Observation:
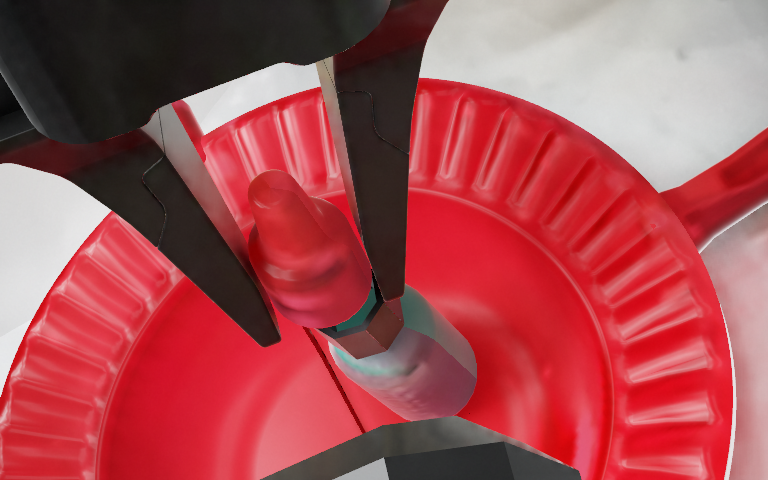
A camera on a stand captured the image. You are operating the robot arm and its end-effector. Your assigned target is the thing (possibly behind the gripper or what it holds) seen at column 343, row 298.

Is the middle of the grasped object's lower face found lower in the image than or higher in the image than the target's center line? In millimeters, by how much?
Higher, 1.7 mm
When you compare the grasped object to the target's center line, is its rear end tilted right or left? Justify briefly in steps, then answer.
Leading end at (321, 283)
30 mm back along its center line: (282, 197)
If it were straight, that would be at (259, 224)
The difference has a component of 19.9 px right
At about 5.22 px/mm, that's 19.9 / 5.22 = 3.8 mm
Its rear end leans asin(3.8 / 30) = 7° that way, so its leading end points left
Answer: Right
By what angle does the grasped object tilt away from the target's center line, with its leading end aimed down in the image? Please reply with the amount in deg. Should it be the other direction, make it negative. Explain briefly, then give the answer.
Leading end at (321, 283)
30 mm back along its center line: (282, 197)
If it were straight, that would be at (259, 224)
The difference has a component of 25.9 px up in the image
At about 5.1 px/mm, that's 25.9 / 5.1 = 5.1 mm
Its rear end leans asin(5.1 / 30) = 10° that way, so its leading end points down in the image
Answer: 10
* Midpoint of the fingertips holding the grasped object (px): (335, 306)
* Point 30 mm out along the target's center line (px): (284, 242)
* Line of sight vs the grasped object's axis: 34 deg
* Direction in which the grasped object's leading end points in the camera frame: [0.20, 0.54, 0.82]
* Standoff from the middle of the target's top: 5.2 mm
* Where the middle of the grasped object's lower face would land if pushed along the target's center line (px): (330, 292)
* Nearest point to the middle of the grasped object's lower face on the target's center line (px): (334, 289)
